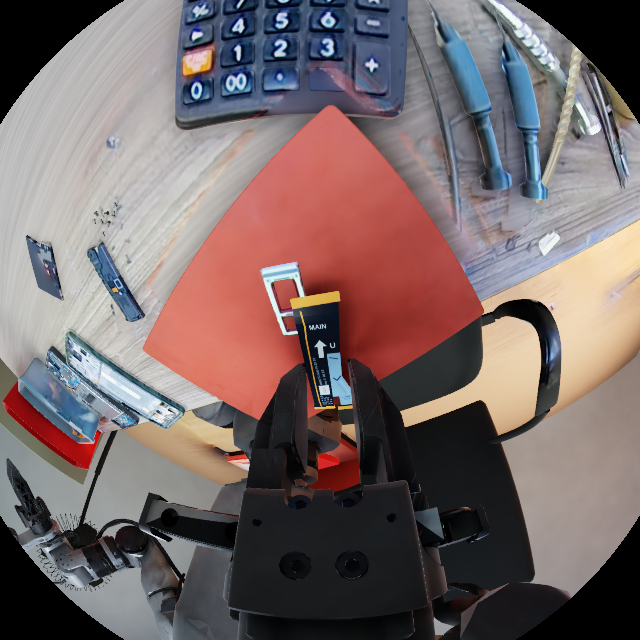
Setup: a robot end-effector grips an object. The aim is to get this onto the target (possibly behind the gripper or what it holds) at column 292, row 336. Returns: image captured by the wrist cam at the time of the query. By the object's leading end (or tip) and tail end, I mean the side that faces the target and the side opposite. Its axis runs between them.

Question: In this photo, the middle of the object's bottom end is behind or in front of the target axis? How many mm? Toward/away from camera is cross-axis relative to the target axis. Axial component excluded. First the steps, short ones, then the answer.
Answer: Leading end at (324, 368), target at (292, 336)
Gap along the axis ≈ 6.9 mm
Pushed straight on, it lands at (324, 358)
Its miss has a component of 19.8 px away from the viewer
Scale that way ≈ 1.44 px/mm
Offset = 19.8 / 1.44 = 13.8 mm
=> behind, 13.8 mm

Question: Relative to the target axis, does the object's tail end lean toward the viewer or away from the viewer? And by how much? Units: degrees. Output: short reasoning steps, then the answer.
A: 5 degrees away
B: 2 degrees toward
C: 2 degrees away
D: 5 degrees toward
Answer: If it were straight, the object would be seen about 49° from end-on
It's seen about 54° from end-on
Its tail end leans 54 - 49 = 5° away from the viewer, so its leading end points toward the viewer
=> A

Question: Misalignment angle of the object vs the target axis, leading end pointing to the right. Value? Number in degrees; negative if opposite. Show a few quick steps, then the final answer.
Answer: Leading end at (324, 368)
10 mm back along its center line: (324, 385)
If it were straight, that would be at (324, 384)
The difference has a component of 0.4 px to the right
At about 2.12 px/mm, that's 0.4 / 2.12 = 0.2 mm
Its tail end leans asin(0.2 / 10) = 1° that way, so its leading end points to the left
=> -1
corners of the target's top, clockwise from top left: (330, 100), (488, 312), (281, 431), (140, 350)
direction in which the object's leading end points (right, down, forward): [0.00, -0.69, 0.73]
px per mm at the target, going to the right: 2.1
